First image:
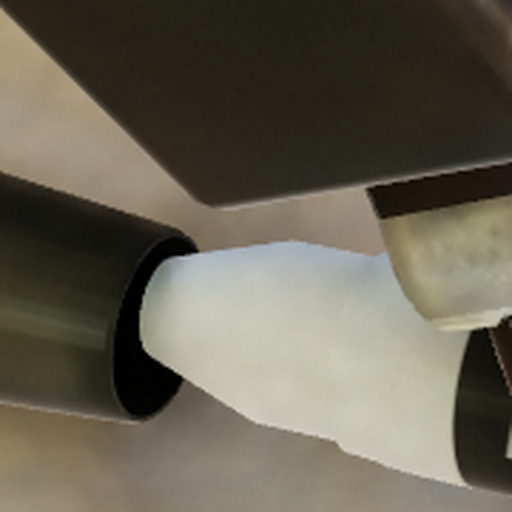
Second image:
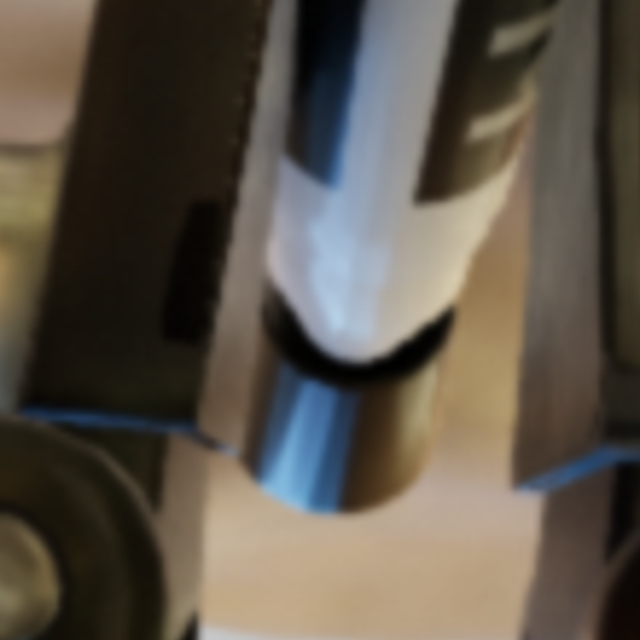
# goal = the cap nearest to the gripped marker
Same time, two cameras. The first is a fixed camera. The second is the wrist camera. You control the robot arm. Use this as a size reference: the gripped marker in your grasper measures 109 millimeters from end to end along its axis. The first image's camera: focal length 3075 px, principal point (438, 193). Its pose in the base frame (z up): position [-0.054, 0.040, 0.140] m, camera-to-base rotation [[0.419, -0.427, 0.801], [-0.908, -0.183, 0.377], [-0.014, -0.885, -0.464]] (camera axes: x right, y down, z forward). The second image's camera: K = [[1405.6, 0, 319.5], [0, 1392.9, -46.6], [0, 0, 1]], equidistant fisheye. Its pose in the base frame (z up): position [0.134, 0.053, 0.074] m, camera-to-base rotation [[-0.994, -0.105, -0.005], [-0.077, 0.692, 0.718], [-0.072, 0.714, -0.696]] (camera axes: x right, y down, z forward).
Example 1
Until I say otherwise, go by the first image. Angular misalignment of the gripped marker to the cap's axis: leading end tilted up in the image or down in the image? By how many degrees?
down, 0.9 deg

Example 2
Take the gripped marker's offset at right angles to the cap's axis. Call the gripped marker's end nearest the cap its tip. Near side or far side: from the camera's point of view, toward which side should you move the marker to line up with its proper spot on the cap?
Far side

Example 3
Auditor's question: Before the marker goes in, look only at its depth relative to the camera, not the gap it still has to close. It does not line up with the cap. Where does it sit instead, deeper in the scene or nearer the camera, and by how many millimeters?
Nearer the camera, 1 mm

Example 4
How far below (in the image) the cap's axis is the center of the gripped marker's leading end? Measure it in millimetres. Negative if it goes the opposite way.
-2

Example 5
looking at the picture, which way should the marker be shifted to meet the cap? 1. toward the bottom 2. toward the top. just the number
1
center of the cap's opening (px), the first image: (159, 327)
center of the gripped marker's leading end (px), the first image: (164, 307)
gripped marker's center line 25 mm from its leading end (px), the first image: (454, 370)
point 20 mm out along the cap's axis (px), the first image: (387, 381)
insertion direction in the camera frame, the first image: [-0.91, -0.19, 0.37]
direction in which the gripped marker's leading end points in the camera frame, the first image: [-0.91, -0.18, 0.37]
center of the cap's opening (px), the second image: (357, 299)
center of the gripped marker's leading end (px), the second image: (355, 315)
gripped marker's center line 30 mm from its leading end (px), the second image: (398, 78)
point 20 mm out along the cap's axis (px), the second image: (387, 151)
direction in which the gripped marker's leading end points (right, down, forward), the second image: [-0.07, 0.69, 0.72]
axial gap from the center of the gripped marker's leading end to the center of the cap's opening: 1 mm
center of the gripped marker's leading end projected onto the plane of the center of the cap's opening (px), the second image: (354, 319)
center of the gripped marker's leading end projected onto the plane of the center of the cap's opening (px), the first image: (158, 306)
